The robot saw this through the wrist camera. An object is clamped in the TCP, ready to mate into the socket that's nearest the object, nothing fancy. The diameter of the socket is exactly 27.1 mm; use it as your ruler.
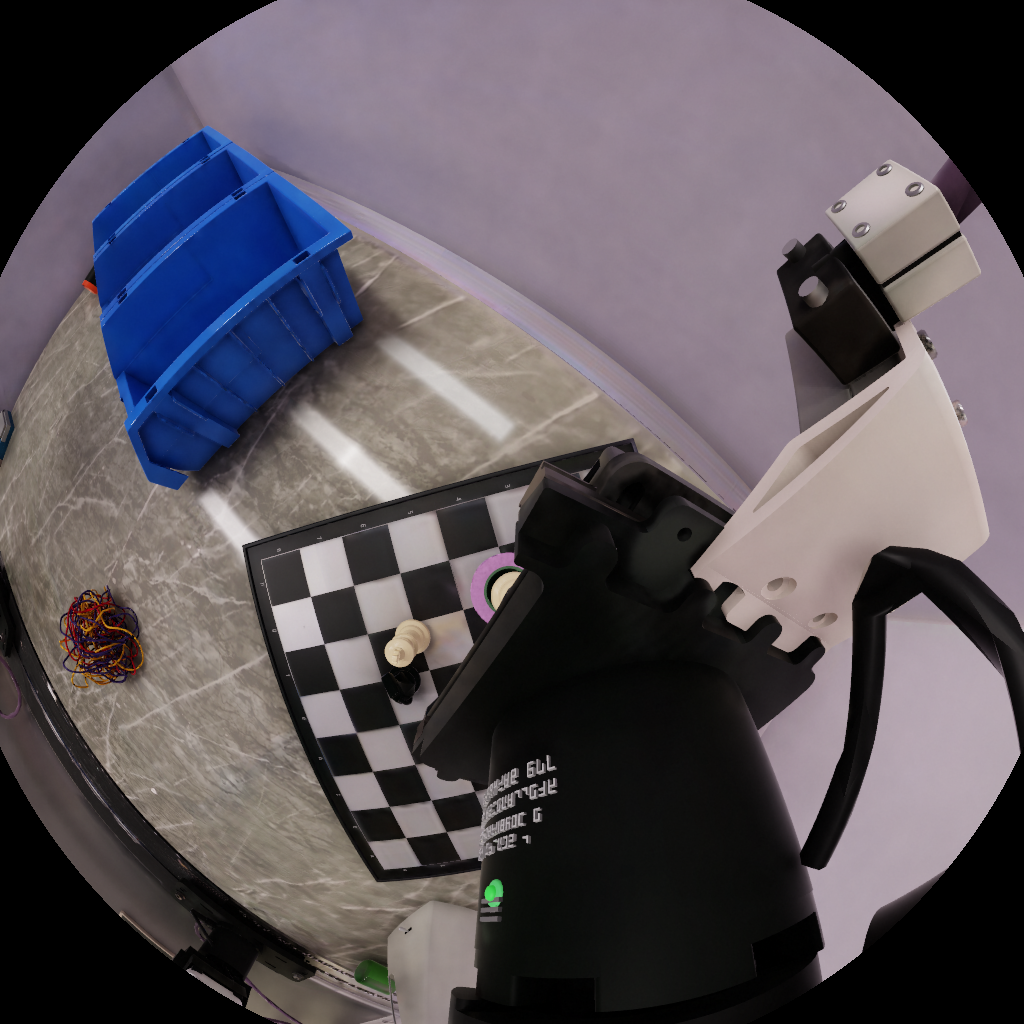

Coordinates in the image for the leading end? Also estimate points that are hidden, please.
[513, 594]
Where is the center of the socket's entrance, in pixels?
[509, 591]
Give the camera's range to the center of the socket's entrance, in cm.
22.9 cm
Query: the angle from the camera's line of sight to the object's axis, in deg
15 deg
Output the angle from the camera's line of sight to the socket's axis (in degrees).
7 deg
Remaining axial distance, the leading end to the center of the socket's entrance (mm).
Unclear when looking along the axis: about 15 to 39 mm. A look from the side would help.
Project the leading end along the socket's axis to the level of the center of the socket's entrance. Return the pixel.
[510, 591]
